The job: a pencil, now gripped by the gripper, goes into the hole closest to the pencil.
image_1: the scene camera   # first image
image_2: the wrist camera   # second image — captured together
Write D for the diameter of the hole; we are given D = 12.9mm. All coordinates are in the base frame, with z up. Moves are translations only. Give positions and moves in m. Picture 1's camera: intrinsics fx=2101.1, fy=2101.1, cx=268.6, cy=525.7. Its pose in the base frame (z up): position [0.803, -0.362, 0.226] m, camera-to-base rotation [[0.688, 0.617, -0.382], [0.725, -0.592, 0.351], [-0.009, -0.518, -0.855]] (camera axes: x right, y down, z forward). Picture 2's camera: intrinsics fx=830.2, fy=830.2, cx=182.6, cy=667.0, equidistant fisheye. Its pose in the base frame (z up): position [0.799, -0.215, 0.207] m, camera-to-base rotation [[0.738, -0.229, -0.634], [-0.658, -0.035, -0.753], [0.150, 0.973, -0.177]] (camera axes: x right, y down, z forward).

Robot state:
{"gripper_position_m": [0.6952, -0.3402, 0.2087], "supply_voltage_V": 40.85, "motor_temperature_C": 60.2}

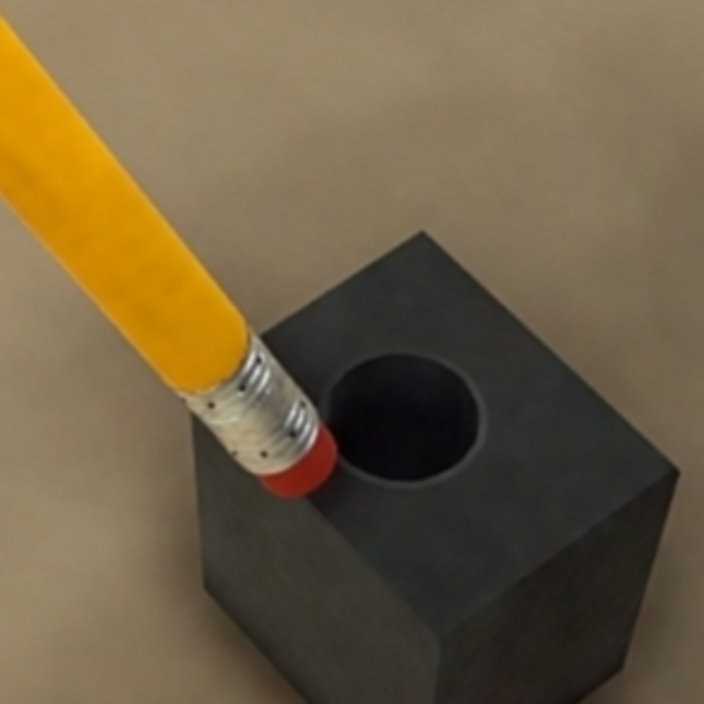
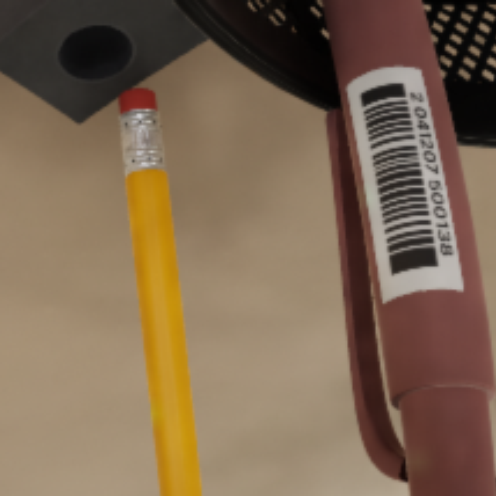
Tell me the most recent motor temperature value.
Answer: 60.2 C
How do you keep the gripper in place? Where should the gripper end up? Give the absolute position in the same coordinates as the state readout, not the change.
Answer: [0.6952, -0.3402, 0.2087]
